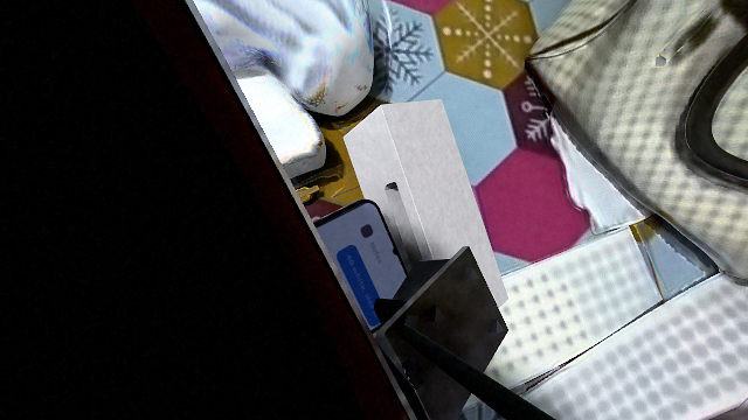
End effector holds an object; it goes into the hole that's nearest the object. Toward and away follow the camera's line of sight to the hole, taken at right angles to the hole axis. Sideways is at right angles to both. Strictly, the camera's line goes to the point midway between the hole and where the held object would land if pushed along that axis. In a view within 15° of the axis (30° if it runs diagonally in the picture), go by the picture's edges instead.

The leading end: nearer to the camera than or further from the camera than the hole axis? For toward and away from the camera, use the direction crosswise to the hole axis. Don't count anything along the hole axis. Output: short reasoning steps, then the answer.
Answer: Leading end at [396, 248], hole at [410, 244]
Gap along the axis ≈ 6.3 mm
Pushed straight in, it lands at [403, 244]
Its miss has a component of 6.3 px further from the camera
Scale that way ≈ 1.03 px/mm
Offset = 6.3 / 1.03 = 6.1 mm
So: further
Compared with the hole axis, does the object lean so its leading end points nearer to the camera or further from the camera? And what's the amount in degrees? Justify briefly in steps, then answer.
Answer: If it were straight, the object would be seen about 55° from end-on
It's seen about 70° from end-on
Its tail end leans 70 - 55 = 15° further from the camera, so its leading end points nearer to the camera
So: nearer, 15 degrees
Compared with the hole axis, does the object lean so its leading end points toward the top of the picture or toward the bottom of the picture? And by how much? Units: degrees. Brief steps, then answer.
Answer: Leading end at [396, 248]
30 mm back along its center line: [352, 274]
If it were straight, that would be at [354, 269]
The difference has a component of 3.3 px toward the bottom of the picture
At about 1.87 px/mm, that's 3.3 / 1.87 = 1.8 mm
Its tail end leans asin(1.8 / 30) = 3° that way, so its leading end points toward the top of the picture
So: up, 3 degrees
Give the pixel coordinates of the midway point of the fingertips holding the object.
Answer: [307, 297]
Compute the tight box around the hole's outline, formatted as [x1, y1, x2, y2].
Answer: [385, 182, 435, 304]
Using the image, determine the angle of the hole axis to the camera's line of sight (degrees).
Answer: 52 degrees
